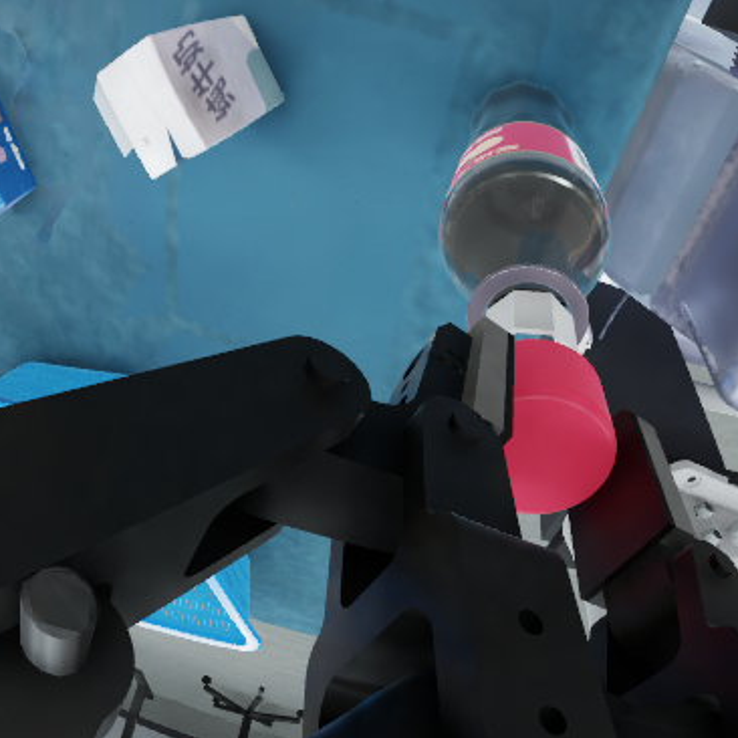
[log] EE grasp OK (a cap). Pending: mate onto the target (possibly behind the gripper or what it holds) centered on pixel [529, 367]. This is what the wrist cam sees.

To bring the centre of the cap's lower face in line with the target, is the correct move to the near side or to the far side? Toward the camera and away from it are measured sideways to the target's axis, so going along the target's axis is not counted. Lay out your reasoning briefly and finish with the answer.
Leading end at (532, 402), target at (529, 367)
Gap along the axis ≈ 19.9 mm
Pushed straight on, it lands at (530, 348)
Its miss has a component of 19.7 px to the near side
Scale that way ≈ 3.27 px/mm
Offset = 19.7 / 3.27 = 6.0 mm
=> Far side
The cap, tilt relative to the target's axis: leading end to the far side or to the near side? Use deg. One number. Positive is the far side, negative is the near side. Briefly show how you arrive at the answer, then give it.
If it were straight, the cap would be seen about 41° from end-on
It's seen about 31° from end-on
Its tail end leans 41 - 31 = 10° to the near side, so its leading end points to the far side
=> 10
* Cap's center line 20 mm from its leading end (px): (536, 458)
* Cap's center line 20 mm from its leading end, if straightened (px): (535, 471)
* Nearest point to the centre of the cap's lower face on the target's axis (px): (531, 422)
